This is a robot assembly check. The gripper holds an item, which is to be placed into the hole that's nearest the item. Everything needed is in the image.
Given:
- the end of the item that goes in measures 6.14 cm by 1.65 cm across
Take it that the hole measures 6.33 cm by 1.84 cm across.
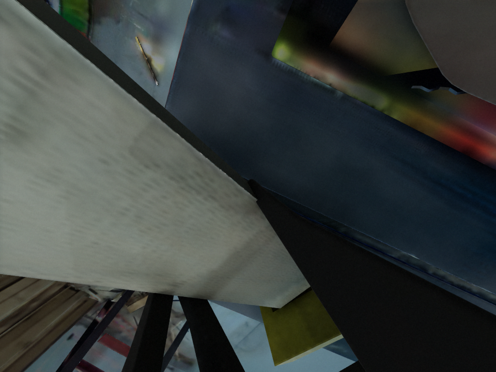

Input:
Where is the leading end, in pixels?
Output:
(302, 278)

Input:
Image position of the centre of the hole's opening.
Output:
(296, 284)

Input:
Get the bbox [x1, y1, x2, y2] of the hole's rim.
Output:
[266, 256, 333, 312]

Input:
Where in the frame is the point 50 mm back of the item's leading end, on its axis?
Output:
(272, 265)

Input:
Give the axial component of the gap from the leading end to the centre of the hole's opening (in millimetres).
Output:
5.1 mm

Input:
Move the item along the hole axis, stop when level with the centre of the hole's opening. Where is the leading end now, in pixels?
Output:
(304, 279)

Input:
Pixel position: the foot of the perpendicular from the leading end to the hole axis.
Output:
(293, 283)

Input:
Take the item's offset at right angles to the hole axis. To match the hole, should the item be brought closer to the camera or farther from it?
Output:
Farther

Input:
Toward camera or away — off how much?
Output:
6.4 mm toward the camera.

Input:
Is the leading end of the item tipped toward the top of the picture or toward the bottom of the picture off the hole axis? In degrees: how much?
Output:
Up, 0.9 degrees

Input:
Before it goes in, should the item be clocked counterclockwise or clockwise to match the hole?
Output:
clockwise

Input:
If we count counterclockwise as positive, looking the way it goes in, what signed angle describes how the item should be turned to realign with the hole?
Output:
-4.7°
